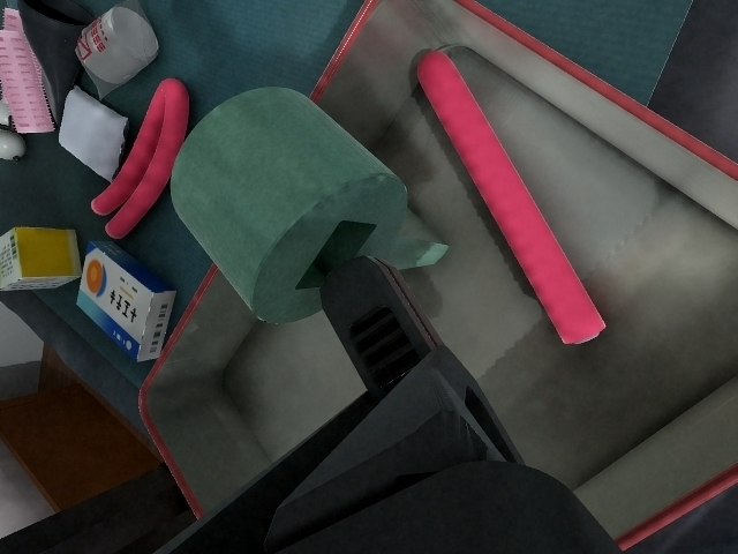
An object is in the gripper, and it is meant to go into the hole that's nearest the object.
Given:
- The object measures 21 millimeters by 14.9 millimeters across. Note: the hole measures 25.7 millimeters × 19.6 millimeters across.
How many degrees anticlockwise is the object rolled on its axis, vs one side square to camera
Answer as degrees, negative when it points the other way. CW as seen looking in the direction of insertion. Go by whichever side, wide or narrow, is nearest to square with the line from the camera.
22
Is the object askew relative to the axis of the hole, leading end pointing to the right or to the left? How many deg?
Right, 12 degrees
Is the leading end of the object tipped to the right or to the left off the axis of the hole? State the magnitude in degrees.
Right, 12 degrees
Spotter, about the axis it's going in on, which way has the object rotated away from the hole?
Clockwise
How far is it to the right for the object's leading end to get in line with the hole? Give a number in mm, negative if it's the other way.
-0.2
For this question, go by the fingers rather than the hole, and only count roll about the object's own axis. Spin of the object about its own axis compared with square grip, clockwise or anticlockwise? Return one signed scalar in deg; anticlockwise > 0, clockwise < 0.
-1
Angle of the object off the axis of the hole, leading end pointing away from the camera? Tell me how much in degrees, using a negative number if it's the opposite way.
-5
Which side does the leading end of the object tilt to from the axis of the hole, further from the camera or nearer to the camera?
Nearer
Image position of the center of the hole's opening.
(336,256)
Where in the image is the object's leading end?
(348,267)
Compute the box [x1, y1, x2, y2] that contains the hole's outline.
[293, 219, 378, 289]
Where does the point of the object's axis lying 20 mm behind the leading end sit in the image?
(383,326)
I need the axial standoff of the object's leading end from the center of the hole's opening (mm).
5.2 mm
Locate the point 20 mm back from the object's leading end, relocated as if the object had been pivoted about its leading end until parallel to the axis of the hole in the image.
(394,316)
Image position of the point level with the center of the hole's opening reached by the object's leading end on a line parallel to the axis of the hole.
(337,256)
